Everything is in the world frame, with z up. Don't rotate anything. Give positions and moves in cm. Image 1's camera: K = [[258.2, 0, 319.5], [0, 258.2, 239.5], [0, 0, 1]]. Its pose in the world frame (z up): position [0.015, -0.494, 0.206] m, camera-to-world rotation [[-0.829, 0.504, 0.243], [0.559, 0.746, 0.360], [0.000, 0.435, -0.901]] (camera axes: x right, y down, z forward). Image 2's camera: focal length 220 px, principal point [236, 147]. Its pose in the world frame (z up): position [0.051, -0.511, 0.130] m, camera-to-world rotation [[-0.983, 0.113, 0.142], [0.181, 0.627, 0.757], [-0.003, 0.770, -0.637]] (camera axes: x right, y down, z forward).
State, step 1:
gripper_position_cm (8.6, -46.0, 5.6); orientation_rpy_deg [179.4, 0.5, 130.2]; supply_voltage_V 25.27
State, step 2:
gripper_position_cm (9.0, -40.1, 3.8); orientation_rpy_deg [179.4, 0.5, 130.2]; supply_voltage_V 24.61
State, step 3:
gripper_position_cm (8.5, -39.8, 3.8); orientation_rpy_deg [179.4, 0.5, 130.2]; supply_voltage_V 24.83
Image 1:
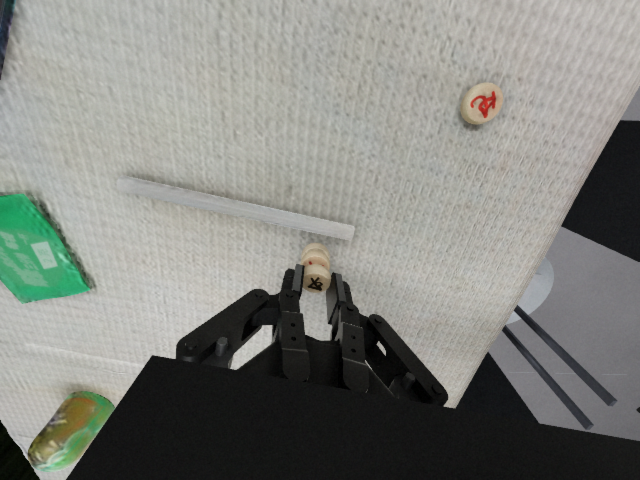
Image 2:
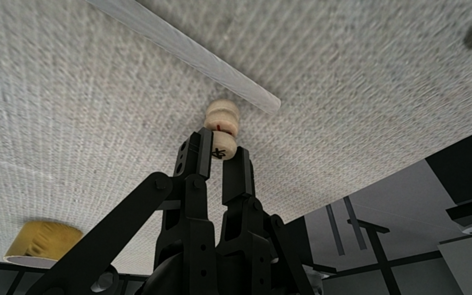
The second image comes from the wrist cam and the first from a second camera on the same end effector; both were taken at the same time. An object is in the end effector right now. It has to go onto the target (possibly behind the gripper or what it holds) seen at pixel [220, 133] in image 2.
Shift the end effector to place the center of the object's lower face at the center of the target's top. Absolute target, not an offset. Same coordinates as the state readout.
(8.4, -40.1, 3.5)
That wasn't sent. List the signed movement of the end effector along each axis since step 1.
(-0.1, 6.2, -1.8)
